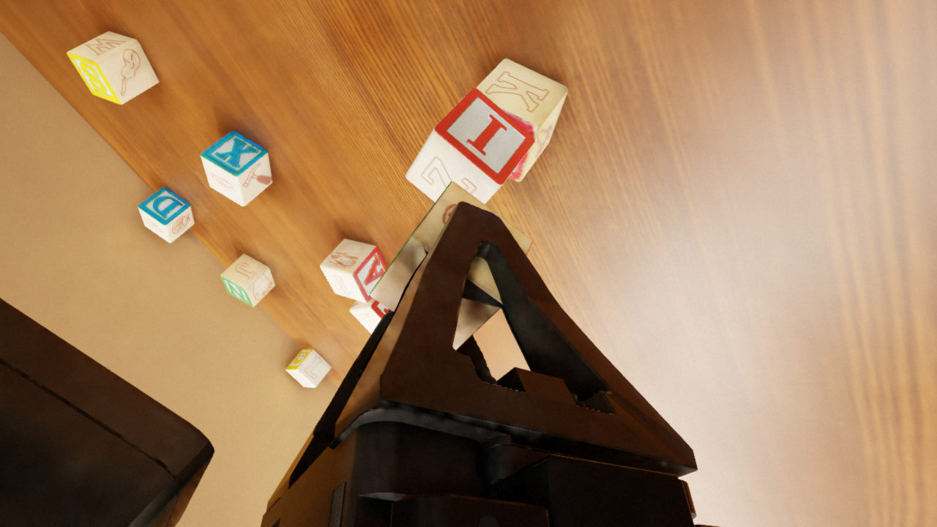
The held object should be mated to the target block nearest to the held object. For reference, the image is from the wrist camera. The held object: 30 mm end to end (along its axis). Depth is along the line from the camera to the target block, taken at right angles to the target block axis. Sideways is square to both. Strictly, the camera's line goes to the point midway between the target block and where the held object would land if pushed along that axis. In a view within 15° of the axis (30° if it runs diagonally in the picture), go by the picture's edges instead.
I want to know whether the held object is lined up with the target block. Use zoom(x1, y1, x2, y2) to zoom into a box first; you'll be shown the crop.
zoom(320, 0, 720, 400)
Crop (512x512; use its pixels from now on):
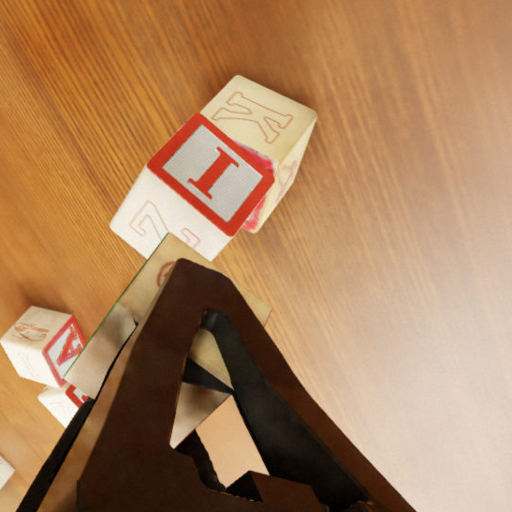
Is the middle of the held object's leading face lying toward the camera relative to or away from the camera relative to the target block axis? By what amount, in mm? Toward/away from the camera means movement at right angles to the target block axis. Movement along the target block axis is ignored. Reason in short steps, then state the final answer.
Leading end at (191, 305), target block at (165, 232)
Gap along the axis ≈ 23.4 mm
Pushed straight on, it lands at (233, 248)
Its miss has a component of 30.7 px toward the camera
Scale that way ≈ 2.43 px/mm
Offset = 30.7 / 2.43 = 12.6 mm
Answer: toward, 12.6 mm
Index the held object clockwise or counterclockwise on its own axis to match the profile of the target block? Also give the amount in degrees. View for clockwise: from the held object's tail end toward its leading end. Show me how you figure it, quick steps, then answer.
Across its leading end, its midline runs from (141, 269) to (240, 341)
Matched to the target block, that would run from (142, 267) to (239, 342)
So it's rolled about 2° counterclockwise
Answer: clockwise, 2°
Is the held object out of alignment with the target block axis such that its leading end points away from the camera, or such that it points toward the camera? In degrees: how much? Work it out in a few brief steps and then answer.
Leading end at (191, 305)
10 mm back along its center line: (177, 329)
If it were straight, that would be at (171, 332)
The difference has a component of 5.6 px toward the camera
At about 2.36 px/mm, that's 5.6 / 2.36 = 2.4 mm
Its tail end leans asin(2.4 / 10) = 14° that way, so its leading end points away from the camera
Answer: away, 14°
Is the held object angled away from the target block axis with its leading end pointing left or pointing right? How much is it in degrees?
left, 3°
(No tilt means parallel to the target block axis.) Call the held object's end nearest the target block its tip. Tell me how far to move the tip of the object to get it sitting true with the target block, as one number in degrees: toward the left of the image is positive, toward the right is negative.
-3°
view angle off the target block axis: 50°
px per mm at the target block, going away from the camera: 2.3
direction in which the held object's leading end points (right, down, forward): [0.33, -0.59, 0.74]
